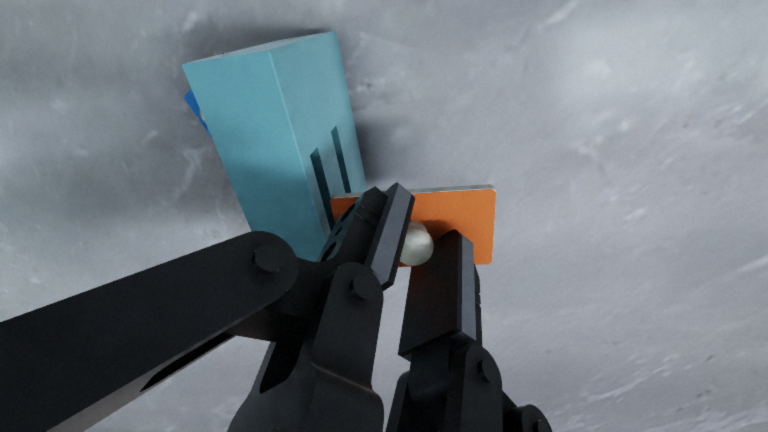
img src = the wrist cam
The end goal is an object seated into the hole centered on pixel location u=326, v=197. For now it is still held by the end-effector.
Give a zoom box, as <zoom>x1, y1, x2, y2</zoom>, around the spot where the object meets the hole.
<zoom>270, 100, 530, 360</zoom>
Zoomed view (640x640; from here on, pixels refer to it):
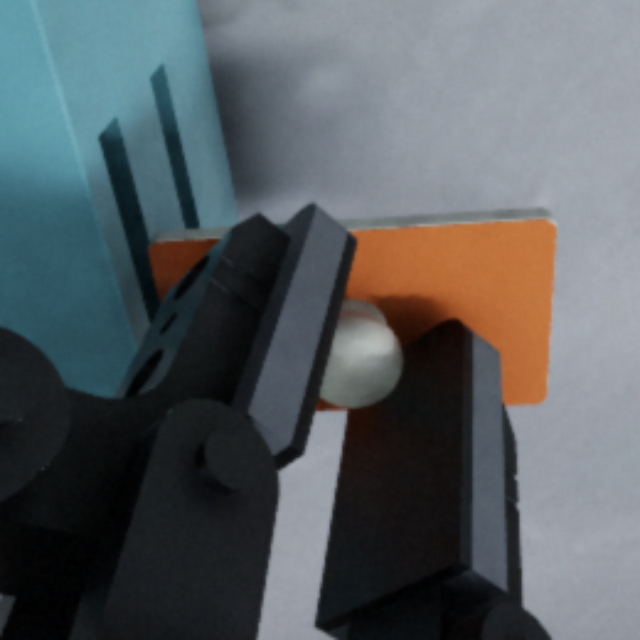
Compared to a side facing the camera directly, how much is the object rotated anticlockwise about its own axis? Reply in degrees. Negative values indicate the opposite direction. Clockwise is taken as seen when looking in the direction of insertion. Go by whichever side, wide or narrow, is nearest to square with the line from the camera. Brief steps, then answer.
Across its leading end, its midline runs from [147, 236] to [187, 408]
Square to the camera, that would run from [164, 224] to [172, 433]
So it's rolled about 34° anticlockwise
Answer: 34
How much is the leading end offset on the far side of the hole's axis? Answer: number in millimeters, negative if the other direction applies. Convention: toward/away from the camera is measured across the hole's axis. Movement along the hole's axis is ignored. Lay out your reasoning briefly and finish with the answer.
Leading end at [168, 328], hole at [138, 239]
Gap along the axis ≈ 3.1 mm
Pushed straight in, it lands at [147, 328]
Its miss has a component of 5.0 px further from the camera
Scale that way ≈ 2.55 px/mm
Offset = 5.0 / 2.55 = 2.0 mm
Answer: 2.0
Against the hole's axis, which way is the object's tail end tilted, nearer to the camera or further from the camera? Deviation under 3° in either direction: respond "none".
further
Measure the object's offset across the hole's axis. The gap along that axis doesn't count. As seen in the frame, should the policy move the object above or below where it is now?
Above
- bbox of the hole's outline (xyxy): [98, 115, 171, 353]
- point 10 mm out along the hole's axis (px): [205, 235]
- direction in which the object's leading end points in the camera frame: [-0.99, 0.05, 0.14]
